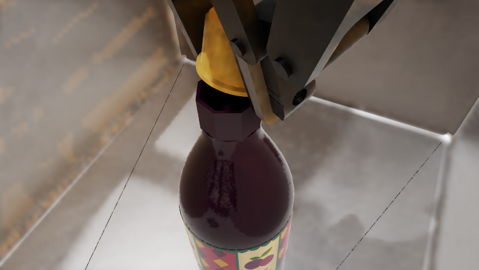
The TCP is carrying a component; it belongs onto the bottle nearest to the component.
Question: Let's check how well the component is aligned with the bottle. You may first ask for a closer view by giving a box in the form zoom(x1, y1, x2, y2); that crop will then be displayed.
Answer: zoom(170, 20, 310, 160)
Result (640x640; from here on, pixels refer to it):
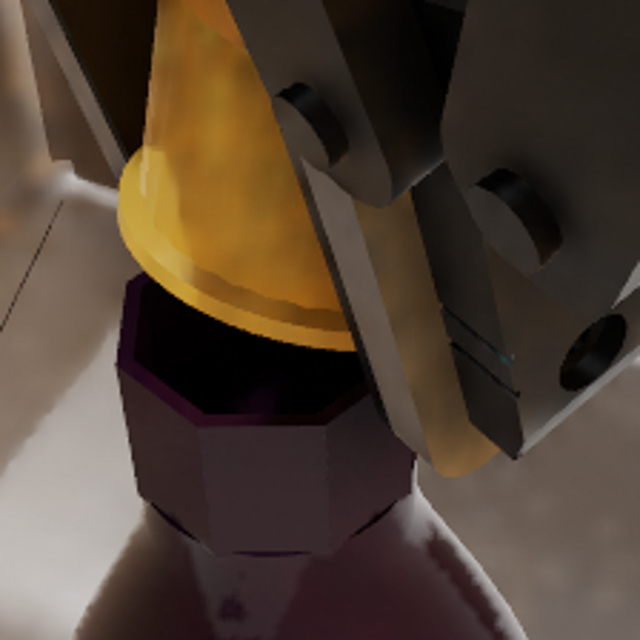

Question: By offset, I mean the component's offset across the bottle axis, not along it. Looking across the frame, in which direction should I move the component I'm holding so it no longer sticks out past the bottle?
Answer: To the left.

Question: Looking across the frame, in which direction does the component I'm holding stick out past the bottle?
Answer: To the right.

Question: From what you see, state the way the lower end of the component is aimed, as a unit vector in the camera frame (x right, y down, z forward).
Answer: [-0.16, 0.74, 0.66]

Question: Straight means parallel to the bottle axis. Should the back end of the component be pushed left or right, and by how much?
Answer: Left, 12°

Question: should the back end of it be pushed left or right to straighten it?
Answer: left

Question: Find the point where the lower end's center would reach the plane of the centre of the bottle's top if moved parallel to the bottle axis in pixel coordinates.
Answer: (322,289)

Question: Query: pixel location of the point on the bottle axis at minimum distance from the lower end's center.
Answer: (261,261)

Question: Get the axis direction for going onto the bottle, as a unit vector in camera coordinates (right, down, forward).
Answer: [0.03, 0.64, 0.77]

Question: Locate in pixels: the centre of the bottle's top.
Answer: (265,320)

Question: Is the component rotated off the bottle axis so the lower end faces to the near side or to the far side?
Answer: Near side

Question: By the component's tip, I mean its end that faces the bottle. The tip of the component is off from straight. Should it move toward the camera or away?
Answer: away

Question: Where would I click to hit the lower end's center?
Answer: (319,230)

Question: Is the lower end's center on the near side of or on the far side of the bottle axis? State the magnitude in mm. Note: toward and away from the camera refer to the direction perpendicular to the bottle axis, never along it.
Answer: Far side, 3 mm

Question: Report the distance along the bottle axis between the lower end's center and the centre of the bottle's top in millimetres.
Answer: 6 mm

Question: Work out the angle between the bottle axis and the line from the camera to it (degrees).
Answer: 47°

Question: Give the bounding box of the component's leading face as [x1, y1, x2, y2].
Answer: [118, 128, 516, 351]

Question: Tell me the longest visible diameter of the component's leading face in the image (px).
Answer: 404 px

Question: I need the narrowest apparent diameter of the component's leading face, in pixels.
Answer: 212 px
